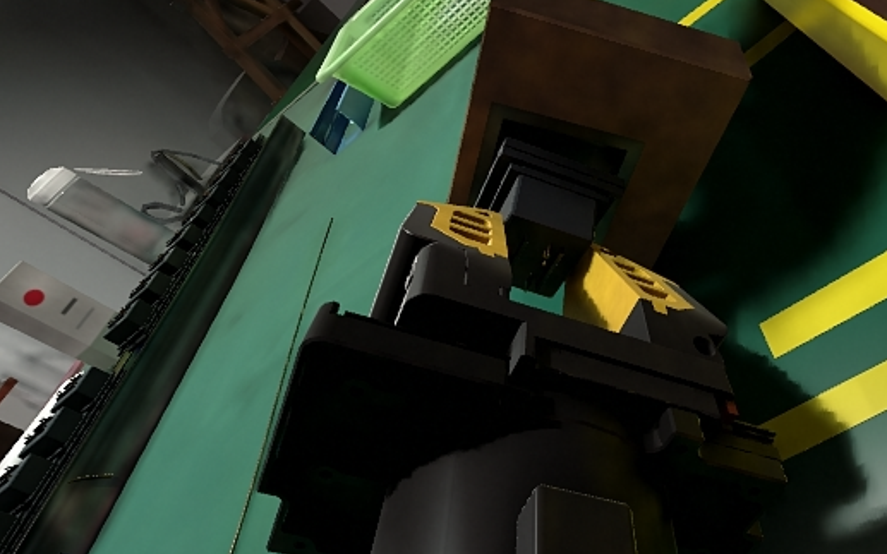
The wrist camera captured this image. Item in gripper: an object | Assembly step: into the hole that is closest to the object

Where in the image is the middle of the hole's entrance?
(549, 185)
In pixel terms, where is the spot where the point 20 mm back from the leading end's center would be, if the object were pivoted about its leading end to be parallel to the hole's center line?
(540, 235)
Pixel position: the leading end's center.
(544, 197)
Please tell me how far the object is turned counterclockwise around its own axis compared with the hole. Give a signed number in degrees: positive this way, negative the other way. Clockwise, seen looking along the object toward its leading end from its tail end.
-6.7
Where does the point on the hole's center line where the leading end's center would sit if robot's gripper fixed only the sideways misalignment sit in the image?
(547, 201)
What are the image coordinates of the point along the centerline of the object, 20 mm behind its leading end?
(536, 241)
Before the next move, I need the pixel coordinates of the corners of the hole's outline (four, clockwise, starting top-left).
(503, 118), (627, 150), (588, 242), (477, 216)
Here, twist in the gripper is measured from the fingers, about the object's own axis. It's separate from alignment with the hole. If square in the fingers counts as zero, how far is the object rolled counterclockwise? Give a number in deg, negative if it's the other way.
+0.5
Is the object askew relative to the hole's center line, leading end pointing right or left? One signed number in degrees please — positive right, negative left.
+3.0
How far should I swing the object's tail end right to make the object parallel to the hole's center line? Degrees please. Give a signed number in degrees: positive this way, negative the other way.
+3.0
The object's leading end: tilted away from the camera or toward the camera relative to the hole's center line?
Toward
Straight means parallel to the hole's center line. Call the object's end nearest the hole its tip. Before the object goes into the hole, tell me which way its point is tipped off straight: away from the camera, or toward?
Toward
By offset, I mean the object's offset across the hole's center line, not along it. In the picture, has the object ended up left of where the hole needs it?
Yes
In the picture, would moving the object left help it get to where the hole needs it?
No
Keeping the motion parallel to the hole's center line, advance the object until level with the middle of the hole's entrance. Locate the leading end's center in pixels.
(545, 181)
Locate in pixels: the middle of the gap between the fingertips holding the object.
(535, 244)
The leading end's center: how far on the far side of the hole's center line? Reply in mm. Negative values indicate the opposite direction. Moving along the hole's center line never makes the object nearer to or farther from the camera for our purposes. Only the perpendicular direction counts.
-1.5
